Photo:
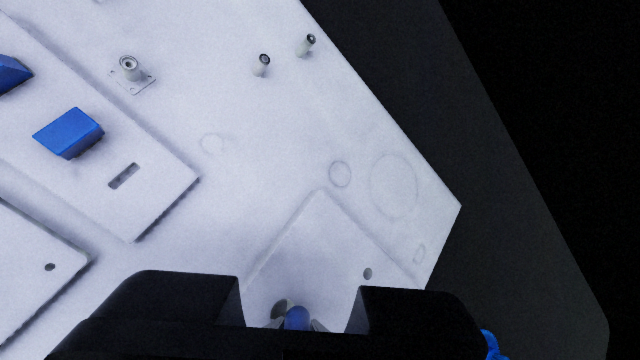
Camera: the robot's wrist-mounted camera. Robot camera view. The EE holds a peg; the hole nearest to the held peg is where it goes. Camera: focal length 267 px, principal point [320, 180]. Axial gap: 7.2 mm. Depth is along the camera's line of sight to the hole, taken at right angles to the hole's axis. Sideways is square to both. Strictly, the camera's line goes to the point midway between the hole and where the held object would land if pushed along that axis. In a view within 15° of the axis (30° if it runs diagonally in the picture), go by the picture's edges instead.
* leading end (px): [297, 318]
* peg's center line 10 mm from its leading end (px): [297, 324]
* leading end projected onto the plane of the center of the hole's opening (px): [293, 314]
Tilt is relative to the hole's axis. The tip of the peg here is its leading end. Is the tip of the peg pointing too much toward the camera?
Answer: No
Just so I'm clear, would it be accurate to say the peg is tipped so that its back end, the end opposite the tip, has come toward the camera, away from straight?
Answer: Yes
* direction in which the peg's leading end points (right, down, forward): [-0.05, 0.16, 0.99]
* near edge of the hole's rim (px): [274, 305]
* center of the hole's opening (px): [283, 312]
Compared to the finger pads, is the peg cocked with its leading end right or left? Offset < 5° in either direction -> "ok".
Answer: ok
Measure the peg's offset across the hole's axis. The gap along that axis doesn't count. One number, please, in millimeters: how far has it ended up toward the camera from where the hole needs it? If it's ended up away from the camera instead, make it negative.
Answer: -6.9 mm
